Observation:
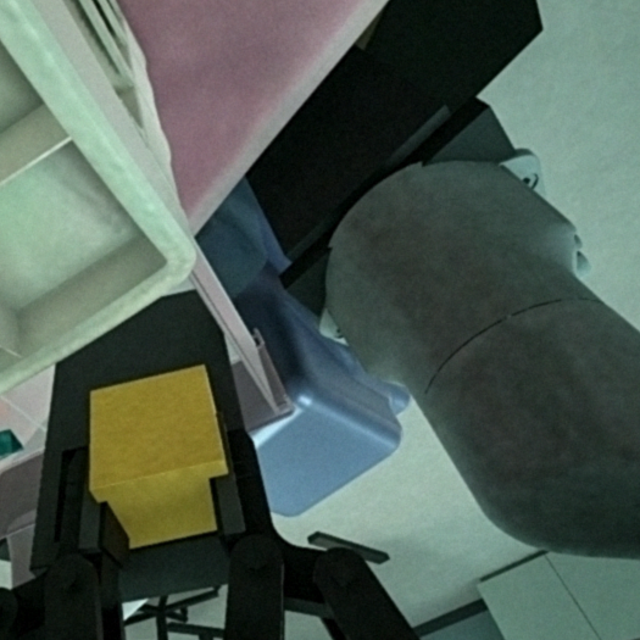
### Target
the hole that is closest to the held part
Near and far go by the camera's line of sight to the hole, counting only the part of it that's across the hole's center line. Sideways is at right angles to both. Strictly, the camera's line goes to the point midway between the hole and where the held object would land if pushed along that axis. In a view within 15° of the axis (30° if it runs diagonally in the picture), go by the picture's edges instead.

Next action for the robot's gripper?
Shift the held part 20 mm left and 17 mm away from the camera. Then push it straight in.

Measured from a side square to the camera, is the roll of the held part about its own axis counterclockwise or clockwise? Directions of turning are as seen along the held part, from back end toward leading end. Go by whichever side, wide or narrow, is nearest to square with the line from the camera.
Clockwise

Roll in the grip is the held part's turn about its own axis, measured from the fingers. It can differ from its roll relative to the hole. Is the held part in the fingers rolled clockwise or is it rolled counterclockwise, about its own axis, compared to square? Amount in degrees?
Counterclockwise, 6 deg

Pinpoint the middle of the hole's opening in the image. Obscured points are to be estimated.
[109, 483]

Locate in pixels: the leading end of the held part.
[178, 488]

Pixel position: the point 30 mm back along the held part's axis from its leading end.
[155, 433]

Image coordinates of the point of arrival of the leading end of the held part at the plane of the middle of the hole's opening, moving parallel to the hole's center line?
[179, 491]
